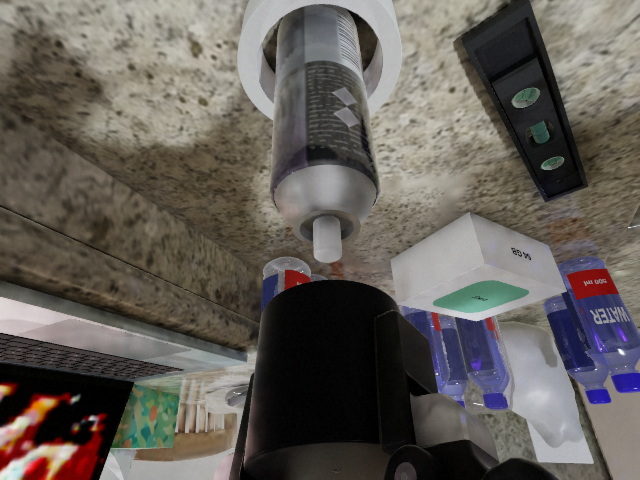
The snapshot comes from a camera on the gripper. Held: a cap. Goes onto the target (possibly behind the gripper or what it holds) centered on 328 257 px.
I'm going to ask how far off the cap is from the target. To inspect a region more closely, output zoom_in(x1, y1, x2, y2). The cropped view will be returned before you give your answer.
zoom_in(170, 180, 470, 480)
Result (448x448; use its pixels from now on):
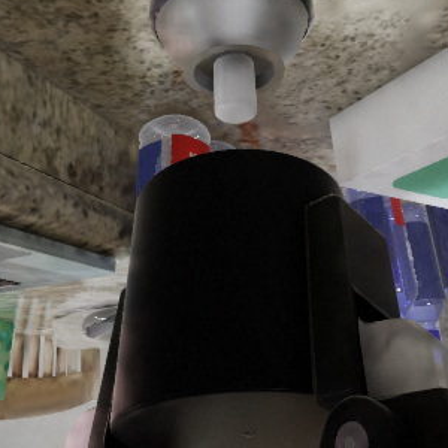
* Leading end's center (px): (240, 213)
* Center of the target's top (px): (236, 115)
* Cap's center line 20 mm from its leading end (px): (243, 291)
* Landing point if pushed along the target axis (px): (235, 110)
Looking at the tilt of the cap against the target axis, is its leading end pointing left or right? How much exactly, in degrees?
0.3° right
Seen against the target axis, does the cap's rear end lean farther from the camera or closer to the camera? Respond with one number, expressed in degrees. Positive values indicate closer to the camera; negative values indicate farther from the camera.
15.0
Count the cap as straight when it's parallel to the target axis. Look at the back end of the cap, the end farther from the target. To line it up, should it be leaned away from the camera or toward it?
Away
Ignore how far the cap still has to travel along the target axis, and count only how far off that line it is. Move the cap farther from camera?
Yes
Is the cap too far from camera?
No
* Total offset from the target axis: 3.4 mm
